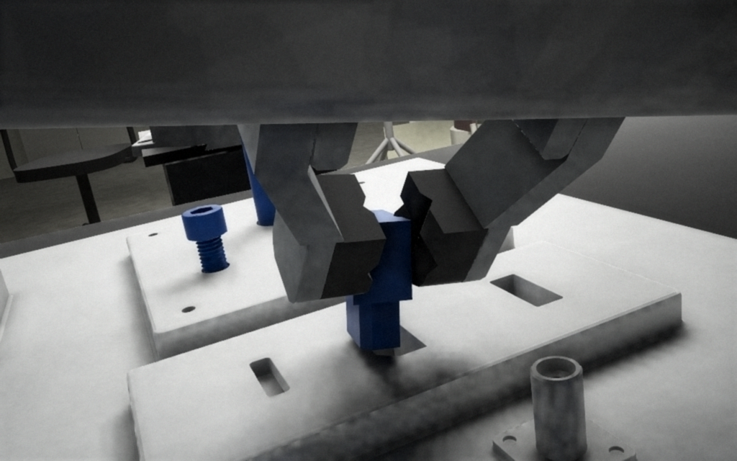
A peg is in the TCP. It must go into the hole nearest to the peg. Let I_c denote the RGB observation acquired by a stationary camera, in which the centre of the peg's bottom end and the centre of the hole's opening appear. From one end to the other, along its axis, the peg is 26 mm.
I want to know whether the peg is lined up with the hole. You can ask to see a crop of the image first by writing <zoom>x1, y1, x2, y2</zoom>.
<zoom>300, 240, 470, 410</zoom>
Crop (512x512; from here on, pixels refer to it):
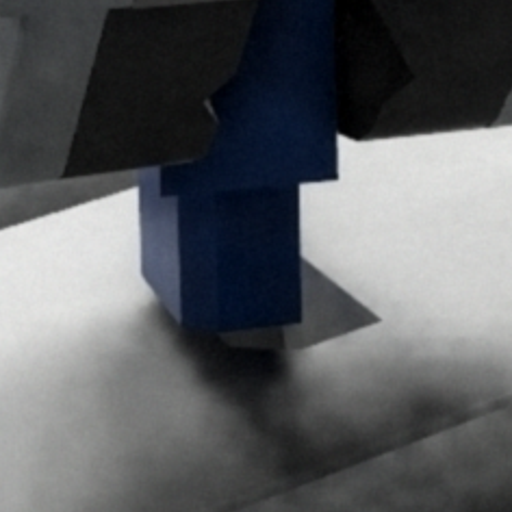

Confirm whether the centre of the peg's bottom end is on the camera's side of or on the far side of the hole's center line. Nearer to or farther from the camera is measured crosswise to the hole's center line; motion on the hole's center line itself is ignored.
Camera's side

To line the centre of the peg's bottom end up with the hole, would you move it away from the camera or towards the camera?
Away

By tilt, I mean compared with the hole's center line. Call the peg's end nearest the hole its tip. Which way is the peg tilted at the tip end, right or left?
Left

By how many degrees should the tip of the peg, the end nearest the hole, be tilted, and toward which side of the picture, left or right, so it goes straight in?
7.3° to the right

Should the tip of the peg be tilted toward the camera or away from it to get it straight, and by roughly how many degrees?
Away from the camera, 8.9°
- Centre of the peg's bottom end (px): [215, 294]
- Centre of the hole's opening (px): [260, 292]
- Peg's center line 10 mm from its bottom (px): [210, 158]
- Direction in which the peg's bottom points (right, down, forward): [0.03, 0.99, 0.14]
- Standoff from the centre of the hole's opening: 2 mm
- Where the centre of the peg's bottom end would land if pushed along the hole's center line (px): [219, 320]
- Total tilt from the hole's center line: 11.5°
